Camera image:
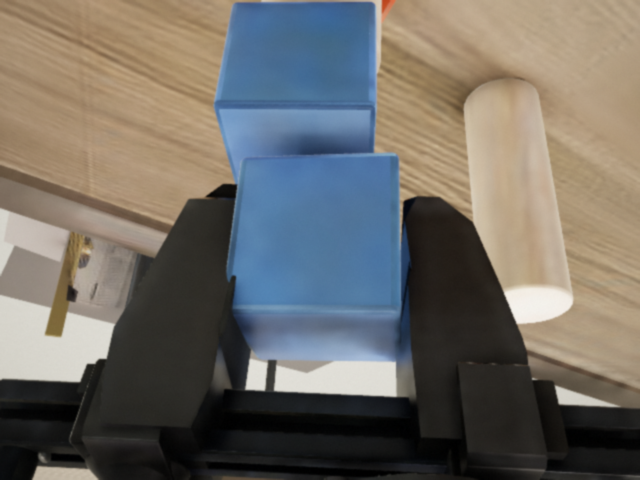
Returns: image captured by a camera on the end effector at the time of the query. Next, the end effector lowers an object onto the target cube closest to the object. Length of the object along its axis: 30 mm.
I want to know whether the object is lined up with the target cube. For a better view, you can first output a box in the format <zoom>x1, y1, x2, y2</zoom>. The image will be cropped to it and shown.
<zoom>130, 30, 500, 400</zoom>
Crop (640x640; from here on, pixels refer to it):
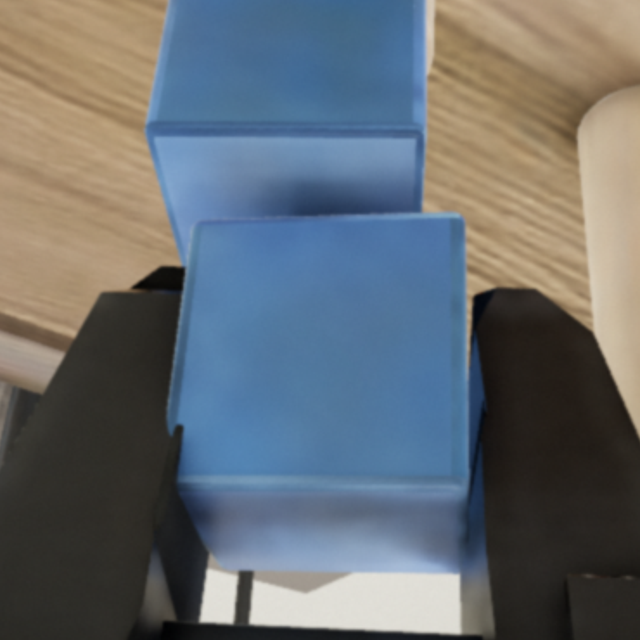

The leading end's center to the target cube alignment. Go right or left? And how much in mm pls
left, 6.0 mm

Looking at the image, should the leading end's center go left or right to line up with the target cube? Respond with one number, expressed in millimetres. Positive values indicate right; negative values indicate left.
-6.0
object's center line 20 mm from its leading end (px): [331, 443]

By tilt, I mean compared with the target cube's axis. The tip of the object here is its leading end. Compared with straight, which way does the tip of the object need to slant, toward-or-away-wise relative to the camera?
Away from the camera
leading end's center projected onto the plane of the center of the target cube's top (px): [342, 247]
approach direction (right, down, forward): [0.05, -0.86, 0.51]
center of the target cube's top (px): [292, 216]

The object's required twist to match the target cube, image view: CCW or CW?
CW

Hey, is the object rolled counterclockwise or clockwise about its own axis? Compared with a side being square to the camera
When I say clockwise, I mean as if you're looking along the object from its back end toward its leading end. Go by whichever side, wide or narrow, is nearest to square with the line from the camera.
counterclockwise

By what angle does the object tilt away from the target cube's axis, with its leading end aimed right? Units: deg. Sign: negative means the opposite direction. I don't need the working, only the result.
0

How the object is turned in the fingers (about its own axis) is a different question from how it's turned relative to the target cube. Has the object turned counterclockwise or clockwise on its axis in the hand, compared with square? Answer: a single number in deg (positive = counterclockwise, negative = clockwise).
6
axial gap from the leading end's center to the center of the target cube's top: 5.4 mm

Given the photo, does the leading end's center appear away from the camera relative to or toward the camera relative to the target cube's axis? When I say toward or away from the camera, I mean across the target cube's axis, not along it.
away
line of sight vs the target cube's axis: 51°
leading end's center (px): [340, 284]
